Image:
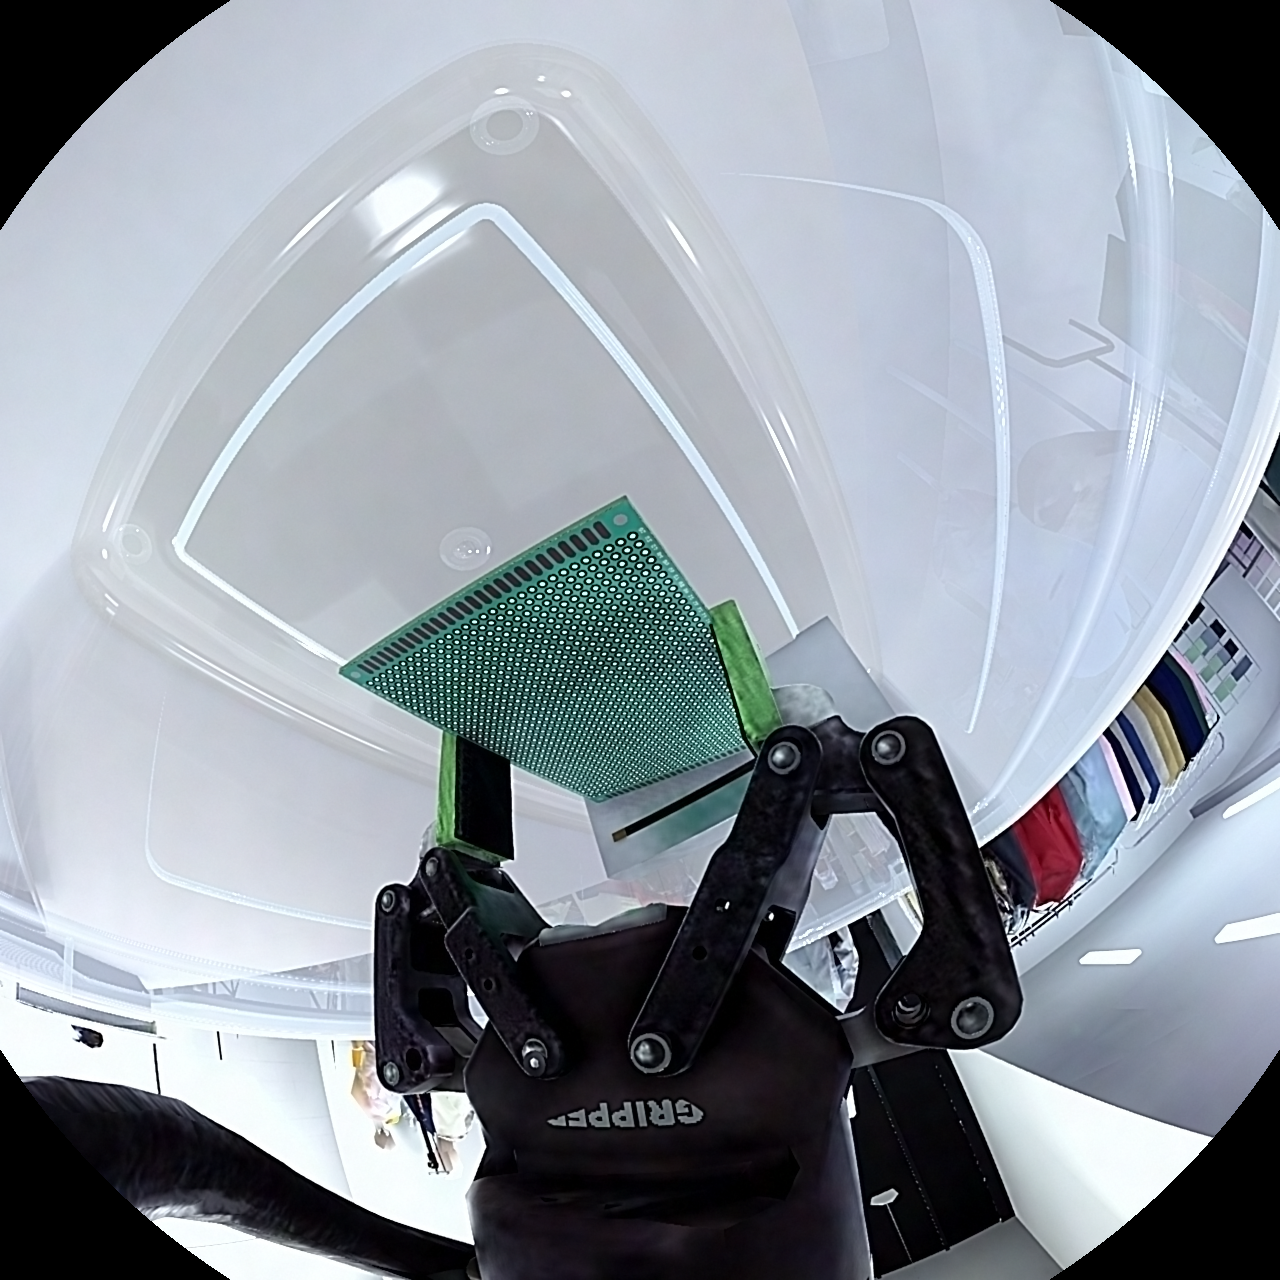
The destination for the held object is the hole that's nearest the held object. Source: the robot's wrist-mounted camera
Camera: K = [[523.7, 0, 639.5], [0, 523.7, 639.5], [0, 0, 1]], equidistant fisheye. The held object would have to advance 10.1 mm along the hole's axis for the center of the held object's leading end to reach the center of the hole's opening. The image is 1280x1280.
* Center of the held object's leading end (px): (688, 769)
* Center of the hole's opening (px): (714, 785)
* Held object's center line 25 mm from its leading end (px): (659, 749)
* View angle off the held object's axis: 28 degrees
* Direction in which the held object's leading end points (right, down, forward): [0.46, 0.47, 0.75]
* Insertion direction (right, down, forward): [0.47, 0.46, 0.75]
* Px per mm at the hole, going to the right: 2.5
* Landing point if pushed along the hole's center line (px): (698, 776)

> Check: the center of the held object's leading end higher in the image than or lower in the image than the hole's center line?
Higher

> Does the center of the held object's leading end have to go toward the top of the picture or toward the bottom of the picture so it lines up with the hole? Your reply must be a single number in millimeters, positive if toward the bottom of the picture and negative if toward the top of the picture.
4.9

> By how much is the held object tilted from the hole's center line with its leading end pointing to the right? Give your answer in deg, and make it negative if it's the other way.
-1

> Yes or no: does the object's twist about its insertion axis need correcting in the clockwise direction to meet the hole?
No

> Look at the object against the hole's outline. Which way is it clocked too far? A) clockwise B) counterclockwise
A
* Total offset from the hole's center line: 7.8 mm
